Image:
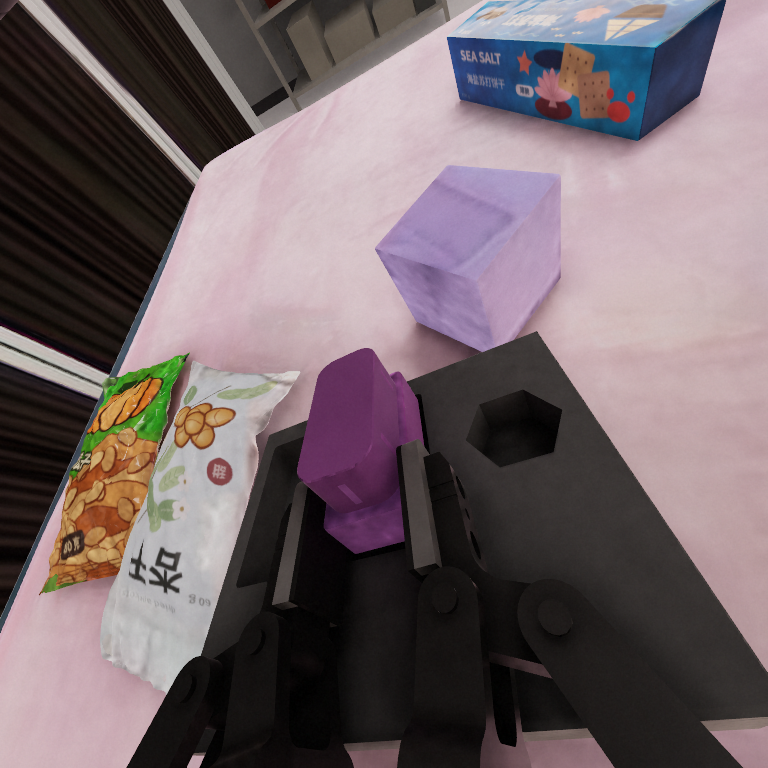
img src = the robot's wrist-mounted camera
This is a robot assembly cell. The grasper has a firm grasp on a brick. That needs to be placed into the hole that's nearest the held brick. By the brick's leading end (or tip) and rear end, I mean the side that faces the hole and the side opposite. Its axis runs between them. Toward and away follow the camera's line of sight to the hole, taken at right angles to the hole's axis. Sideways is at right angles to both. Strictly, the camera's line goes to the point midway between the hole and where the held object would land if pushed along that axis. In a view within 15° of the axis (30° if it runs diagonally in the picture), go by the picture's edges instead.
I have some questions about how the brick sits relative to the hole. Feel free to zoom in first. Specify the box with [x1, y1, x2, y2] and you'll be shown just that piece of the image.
[210, 300, 560, 650]
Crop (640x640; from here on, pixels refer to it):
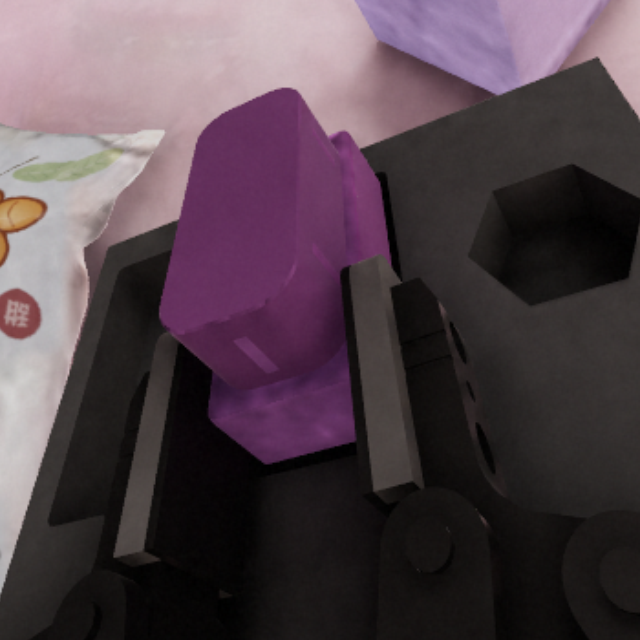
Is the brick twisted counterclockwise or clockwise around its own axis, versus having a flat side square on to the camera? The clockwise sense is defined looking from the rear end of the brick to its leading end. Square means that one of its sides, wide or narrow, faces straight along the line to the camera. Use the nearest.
clockwise
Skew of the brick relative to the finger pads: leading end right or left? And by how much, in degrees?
0°
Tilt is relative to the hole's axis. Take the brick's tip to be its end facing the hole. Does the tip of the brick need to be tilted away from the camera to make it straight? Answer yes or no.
yes
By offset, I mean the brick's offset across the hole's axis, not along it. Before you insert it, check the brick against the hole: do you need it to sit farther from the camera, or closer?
Farther
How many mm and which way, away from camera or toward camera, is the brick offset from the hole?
2 mm toward the camera.
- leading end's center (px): (329, 300)
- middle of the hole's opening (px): (328, 301)
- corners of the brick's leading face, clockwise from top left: (274, 219), (379, 178), (414, 426), (260, 466)
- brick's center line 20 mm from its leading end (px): (283, 244)
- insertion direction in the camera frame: [0.45, 0.67, 0.59]
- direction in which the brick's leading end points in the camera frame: [0.46, 0.68, 0.56]
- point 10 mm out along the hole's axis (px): (306, 275)
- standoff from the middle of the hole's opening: 2 mm
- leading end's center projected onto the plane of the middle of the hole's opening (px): (332, 304)
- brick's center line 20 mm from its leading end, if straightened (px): (284, 246)
